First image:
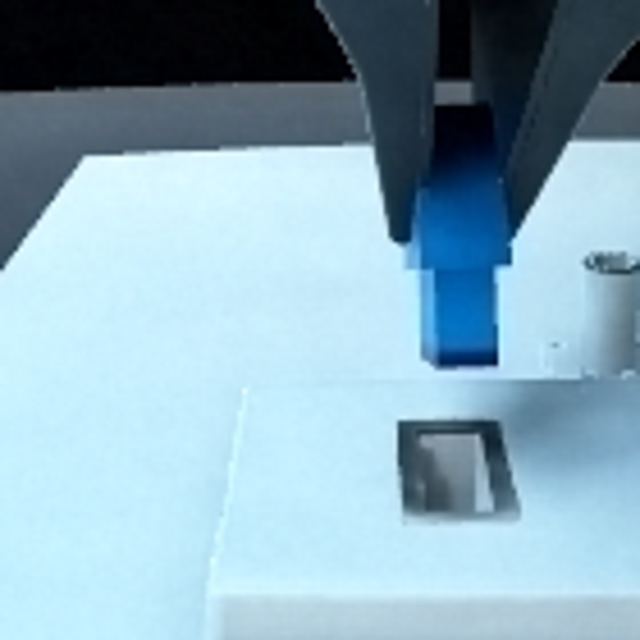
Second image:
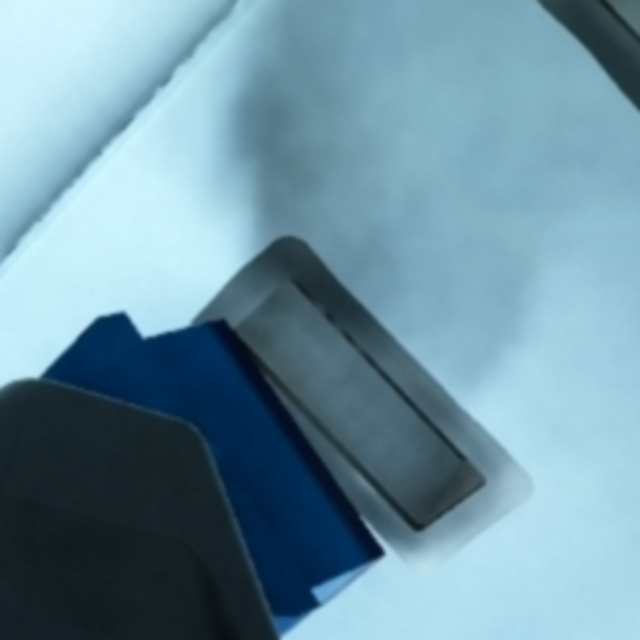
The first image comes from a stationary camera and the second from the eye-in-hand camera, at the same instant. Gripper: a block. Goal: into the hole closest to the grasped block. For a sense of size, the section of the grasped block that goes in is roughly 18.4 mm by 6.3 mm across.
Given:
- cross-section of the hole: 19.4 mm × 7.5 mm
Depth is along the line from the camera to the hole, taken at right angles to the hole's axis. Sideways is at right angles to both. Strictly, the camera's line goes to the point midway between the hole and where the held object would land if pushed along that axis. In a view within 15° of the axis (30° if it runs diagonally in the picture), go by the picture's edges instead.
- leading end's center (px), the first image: [457, 362]
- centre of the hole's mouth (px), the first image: [454, 466]
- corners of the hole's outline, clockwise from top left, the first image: [416, 428], [481, 427], [496, 510], [423, 510]
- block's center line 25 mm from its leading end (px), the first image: [447, 125]
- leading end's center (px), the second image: [273, 460]
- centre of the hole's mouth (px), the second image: [355, 406]
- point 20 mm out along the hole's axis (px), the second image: [239, 555]
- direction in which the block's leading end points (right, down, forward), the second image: [0.63, -0.15, 0.76]
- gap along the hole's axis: 11 mm
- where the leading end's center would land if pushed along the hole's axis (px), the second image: [336, 383]
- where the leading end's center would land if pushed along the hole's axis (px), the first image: [455, 458]

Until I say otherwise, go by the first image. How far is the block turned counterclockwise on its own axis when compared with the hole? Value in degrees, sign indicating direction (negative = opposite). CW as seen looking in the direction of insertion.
+3

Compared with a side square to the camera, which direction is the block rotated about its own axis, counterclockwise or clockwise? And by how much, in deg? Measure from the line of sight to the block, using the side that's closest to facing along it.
counterclockwise, 7 degrees

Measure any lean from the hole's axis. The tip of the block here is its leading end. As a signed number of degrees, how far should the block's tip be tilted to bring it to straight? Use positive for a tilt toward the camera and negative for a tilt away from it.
-19°

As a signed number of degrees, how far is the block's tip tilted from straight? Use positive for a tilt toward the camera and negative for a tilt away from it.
+19°

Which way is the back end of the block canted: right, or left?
It's canted left.

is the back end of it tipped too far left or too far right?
left

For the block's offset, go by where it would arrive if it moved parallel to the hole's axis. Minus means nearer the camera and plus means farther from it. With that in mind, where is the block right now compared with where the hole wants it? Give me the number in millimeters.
+2 mm

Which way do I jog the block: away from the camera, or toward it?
toward

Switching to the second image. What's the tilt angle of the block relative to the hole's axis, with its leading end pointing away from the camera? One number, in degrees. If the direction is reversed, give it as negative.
+3

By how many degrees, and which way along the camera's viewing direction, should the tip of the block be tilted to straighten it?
3° toward the camera

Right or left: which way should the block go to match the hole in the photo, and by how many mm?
Right, 2 mm

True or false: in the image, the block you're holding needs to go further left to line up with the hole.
False
